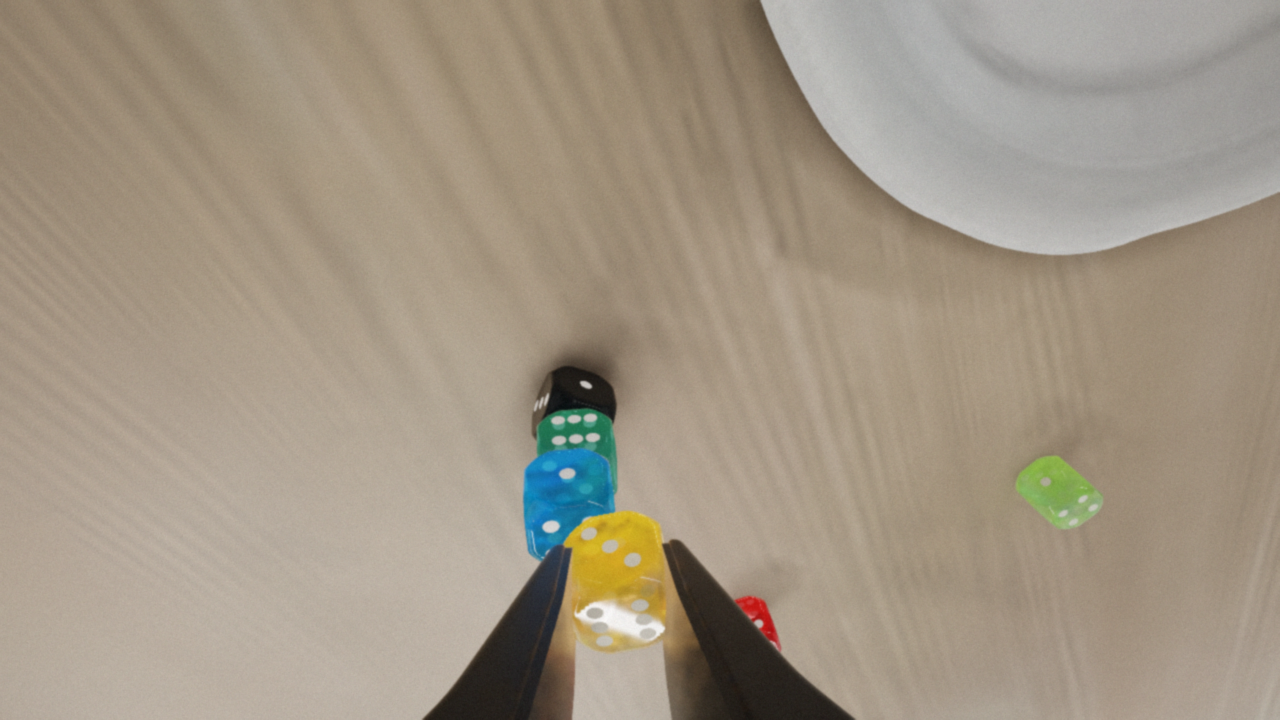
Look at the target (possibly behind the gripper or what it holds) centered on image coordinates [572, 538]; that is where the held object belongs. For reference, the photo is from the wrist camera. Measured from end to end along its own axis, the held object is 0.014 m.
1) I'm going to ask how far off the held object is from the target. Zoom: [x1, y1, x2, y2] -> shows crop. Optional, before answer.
[450, 380, 790, 720]
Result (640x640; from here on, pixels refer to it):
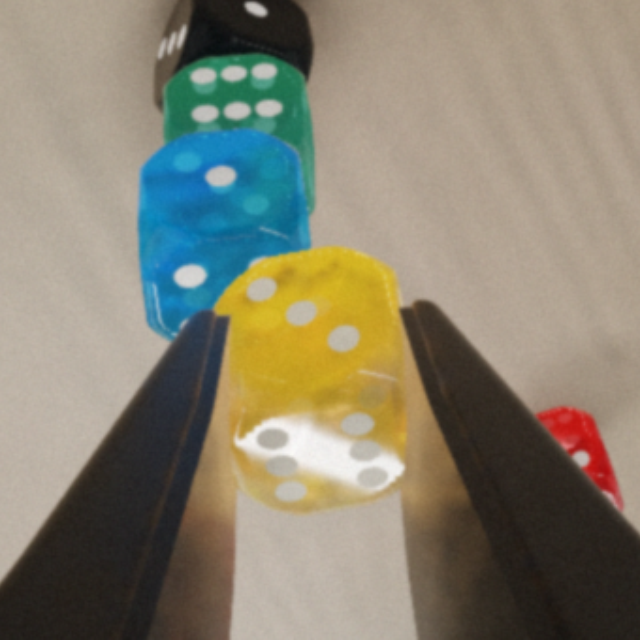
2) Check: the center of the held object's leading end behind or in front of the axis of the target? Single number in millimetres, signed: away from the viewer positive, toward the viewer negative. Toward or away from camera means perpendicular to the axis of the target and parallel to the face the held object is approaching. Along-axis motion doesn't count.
-0.1
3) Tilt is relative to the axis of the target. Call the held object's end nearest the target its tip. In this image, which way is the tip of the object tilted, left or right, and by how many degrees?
Right, 5 degrees
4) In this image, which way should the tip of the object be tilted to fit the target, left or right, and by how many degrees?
Left, 5 degrees
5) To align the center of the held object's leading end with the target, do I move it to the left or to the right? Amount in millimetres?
7.0 mm left
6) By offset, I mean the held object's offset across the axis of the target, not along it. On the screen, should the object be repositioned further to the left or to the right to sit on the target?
It should be repositioned further to the left.
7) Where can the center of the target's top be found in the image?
(229, 298)
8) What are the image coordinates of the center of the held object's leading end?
(317, 305)
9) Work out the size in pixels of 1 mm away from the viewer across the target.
8.6
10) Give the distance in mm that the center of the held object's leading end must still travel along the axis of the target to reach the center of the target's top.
2.2 mm
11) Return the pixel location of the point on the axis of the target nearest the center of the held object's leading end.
(231, 319)
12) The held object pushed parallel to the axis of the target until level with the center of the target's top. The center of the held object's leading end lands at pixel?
(314, 285)
